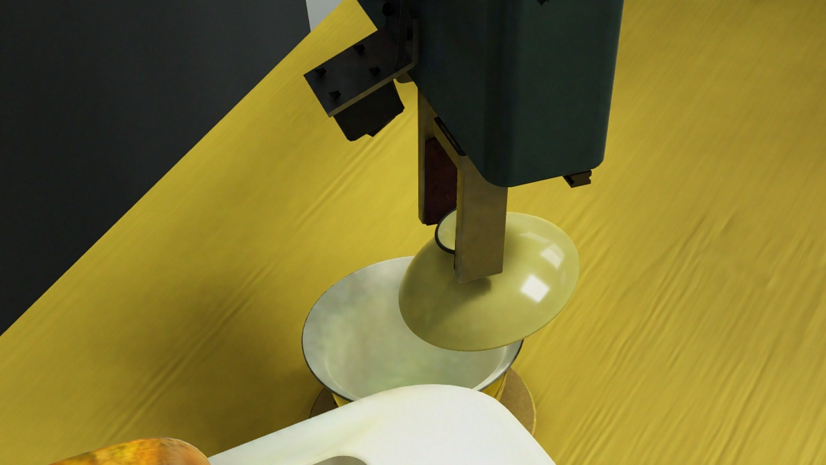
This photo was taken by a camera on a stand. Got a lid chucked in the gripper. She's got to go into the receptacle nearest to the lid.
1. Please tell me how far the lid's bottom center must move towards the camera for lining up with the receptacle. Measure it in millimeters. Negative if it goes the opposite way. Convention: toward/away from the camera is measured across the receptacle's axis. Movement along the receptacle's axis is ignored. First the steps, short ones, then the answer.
Bottom at (488, 281), receptacle at (413, 328)
Gap along the axis ≈ 12.8 mm
Pushed straight in, it lands at (490, 305)
Its miss has a component of 15.5 px farther from the camera
Scale that way ≈ 1.68 px/mm
Offset = 15.5 / 1.68 = 9.2 mm
Final answer: +9.2
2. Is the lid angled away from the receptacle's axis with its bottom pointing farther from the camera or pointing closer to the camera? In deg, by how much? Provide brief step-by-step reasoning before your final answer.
If it were straight, the lid would be seen about 49° from end-on
It's seen about 46° from end-on
Its tail end leans 49 - 46 = 3° closer to the camera, so its bottom points farther from the camera
Final answer: Farther, 3 degrees
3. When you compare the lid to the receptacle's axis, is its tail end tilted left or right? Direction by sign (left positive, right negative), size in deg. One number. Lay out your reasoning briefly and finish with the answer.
Bottom at (488, 281)
10 mm back along its center line: (482, 264)
If it were straight, that would be at (486, 262)
The difference has a component of 4.8 px left
At about 2.52 px/mm, that's 4.8 / 2.52 = 1.9 mm
Its tail end leans asin(1.9 / 10) = 11° that way, so its bottom points right
Final answer: +11
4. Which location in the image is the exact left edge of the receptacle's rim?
(305, 340)
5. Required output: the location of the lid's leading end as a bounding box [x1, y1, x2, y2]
[399, 215, 580, 352]
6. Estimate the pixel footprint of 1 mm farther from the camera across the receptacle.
1.7
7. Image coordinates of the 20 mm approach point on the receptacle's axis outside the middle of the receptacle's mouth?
(408, 291)
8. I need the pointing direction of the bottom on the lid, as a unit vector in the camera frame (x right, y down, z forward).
[0.28, 0.70, 0.66]
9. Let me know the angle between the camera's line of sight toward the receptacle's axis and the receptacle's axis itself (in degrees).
47 degrees
